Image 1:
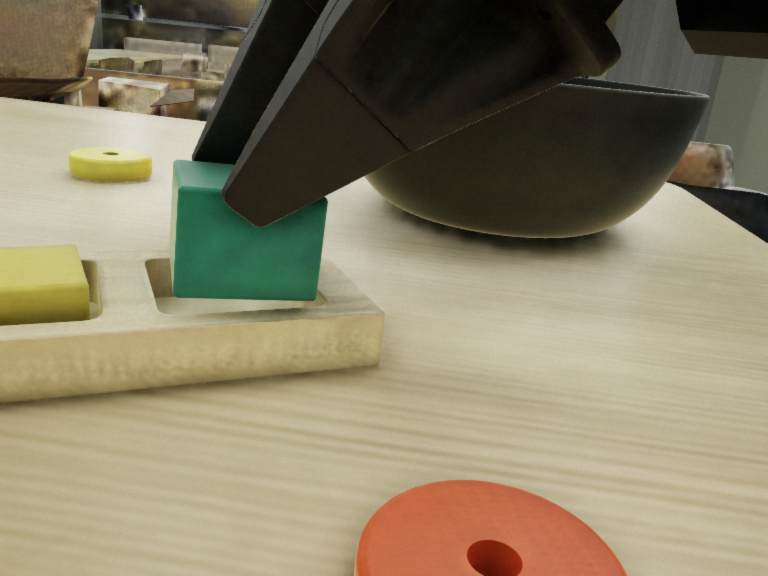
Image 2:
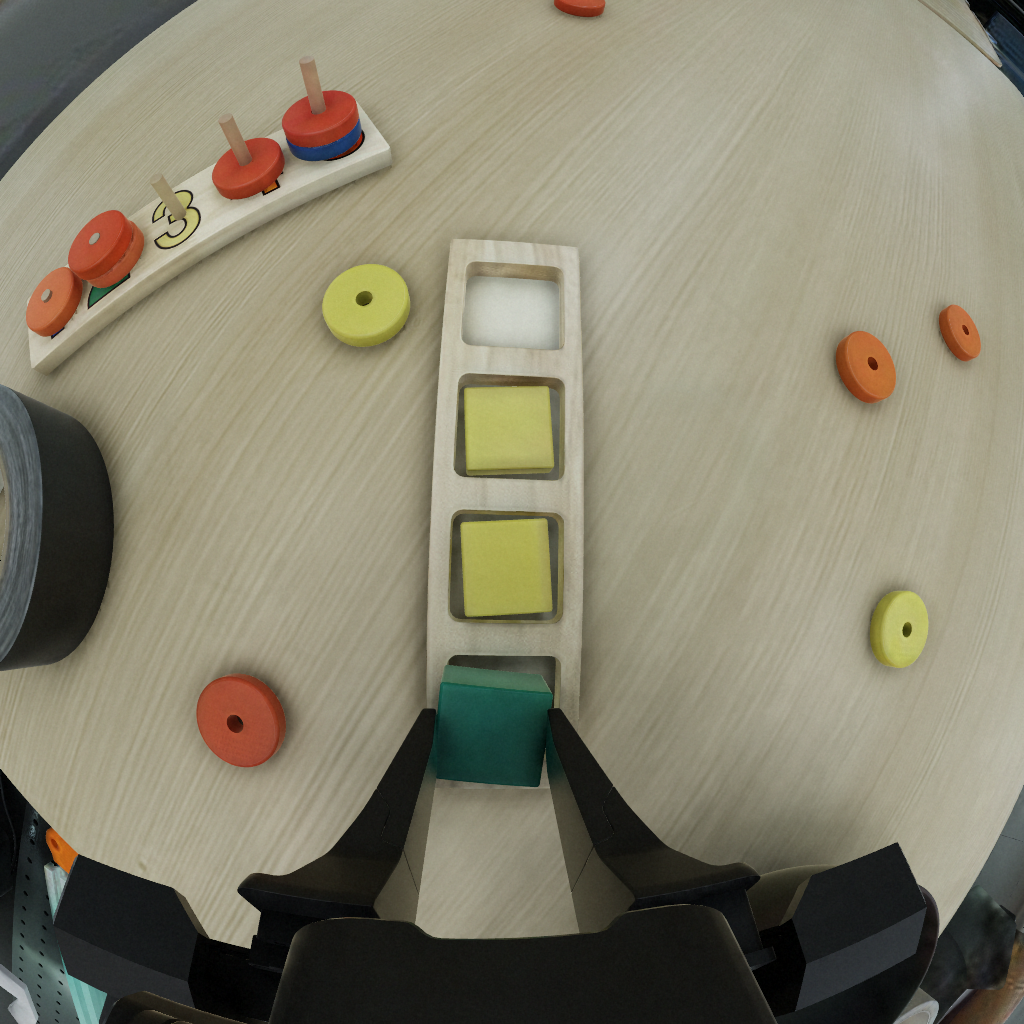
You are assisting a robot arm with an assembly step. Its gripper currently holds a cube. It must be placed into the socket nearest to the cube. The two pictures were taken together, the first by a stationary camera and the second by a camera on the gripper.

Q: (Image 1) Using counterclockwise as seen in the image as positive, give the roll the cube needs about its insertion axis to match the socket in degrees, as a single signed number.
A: 5
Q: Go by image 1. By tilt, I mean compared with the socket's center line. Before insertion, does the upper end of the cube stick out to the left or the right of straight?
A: right
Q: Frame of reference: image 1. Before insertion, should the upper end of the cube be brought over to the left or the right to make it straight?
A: left
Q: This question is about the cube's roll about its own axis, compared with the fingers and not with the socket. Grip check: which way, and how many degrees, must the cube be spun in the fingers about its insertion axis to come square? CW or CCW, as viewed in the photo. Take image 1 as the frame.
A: CCW 6°
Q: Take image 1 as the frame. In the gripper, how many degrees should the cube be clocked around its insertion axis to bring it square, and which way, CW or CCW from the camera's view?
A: 6° CCW
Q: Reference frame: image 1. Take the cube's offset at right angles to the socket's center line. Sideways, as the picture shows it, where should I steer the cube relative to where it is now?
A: Further left
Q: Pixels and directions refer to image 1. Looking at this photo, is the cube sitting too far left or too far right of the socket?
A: It's sitting too far right.
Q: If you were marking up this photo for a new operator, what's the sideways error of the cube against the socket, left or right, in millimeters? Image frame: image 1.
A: Right, 1.6 mm
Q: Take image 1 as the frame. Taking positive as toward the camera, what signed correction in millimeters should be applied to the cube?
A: -5.0 mm
